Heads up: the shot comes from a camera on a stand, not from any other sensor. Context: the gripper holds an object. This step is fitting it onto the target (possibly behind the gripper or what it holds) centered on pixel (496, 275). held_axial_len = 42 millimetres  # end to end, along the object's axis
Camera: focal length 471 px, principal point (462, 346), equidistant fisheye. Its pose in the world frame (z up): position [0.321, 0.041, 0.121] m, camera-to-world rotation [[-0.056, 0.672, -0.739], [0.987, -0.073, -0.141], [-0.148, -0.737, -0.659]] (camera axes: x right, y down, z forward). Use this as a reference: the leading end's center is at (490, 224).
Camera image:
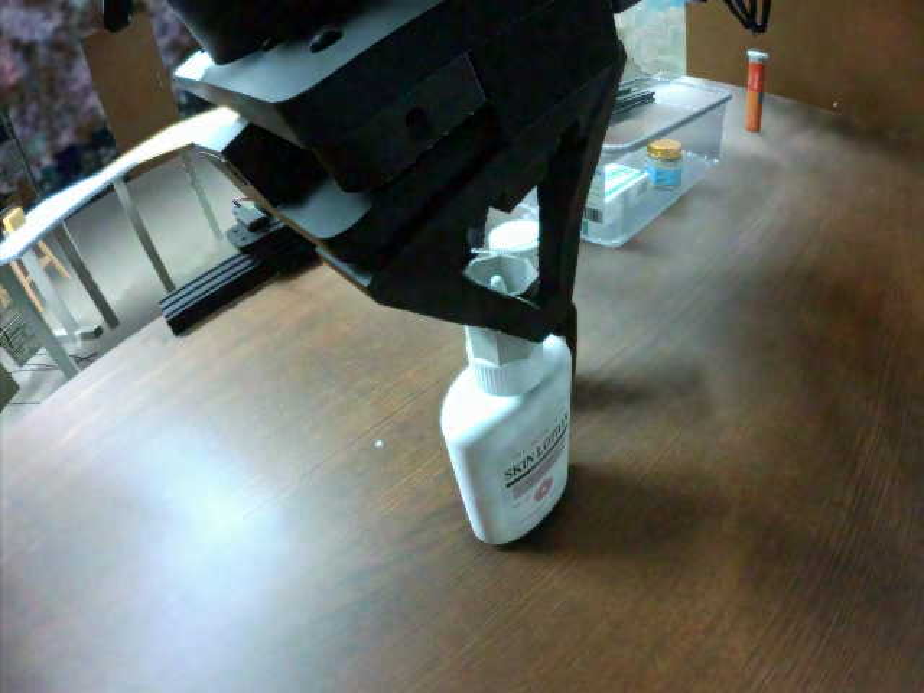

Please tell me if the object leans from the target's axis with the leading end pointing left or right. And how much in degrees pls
4.5 deg left
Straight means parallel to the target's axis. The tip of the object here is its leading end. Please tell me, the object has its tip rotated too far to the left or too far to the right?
Too far to the left.
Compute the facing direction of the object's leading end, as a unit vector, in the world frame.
[-0.01, -0.08, -1.00]
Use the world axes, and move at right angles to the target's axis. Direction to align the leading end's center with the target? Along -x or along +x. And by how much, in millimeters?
0.5 mm -x
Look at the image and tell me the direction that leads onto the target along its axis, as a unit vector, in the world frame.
[0.00, 0.00, -1.00]
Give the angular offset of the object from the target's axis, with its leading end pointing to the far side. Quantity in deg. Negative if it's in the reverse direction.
1.1
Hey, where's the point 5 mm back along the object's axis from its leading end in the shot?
(490, 209)
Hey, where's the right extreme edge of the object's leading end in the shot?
(544, 222)
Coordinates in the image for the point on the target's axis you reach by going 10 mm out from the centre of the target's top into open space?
(492, 247)
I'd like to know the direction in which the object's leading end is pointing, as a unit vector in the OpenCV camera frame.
[0.07, 0.73, 0.68]
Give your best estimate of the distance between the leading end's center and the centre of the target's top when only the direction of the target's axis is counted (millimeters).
17.7
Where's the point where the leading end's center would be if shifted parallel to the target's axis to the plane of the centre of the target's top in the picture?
(497, 276)
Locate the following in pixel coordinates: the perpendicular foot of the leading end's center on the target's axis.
(489, 224)
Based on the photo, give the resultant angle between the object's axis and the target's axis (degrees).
4.7
